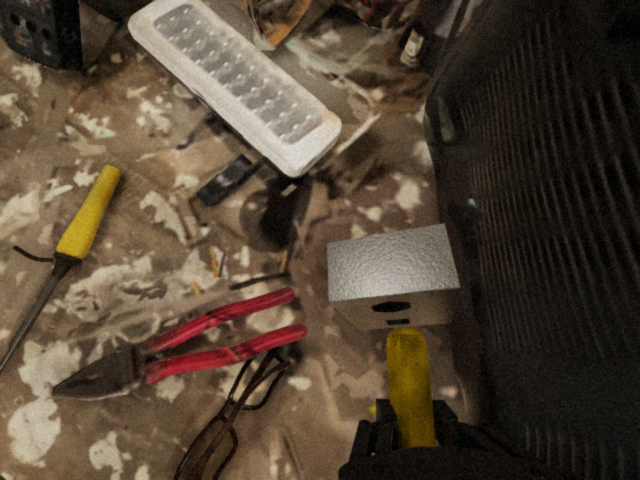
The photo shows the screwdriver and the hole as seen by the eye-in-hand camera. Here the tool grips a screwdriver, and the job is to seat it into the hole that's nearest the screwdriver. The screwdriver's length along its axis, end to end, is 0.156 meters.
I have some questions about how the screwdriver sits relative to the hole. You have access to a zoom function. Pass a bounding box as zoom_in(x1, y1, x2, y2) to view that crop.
zoom_in(270, 230, 520, 480)
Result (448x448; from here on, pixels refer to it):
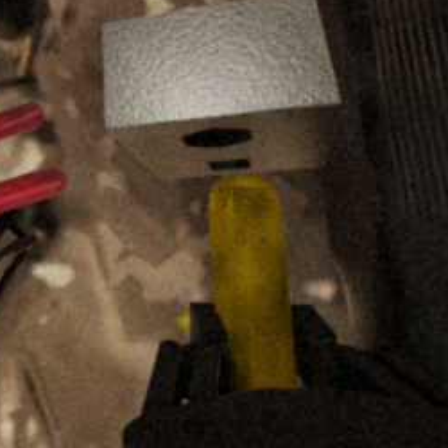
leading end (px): x=243, y=175

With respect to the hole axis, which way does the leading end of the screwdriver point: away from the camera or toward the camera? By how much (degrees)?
toward, 10.0°
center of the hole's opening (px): x=216, y=138
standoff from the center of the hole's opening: 13.7 mm
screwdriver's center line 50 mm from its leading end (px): x=252, y=335
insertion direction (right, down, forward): [-0.02, -0.88, 0.47]

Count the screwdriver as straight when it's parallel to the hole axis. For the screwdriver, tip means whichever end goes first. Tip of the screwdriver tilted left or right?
Right

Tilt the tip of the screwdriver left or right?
Left
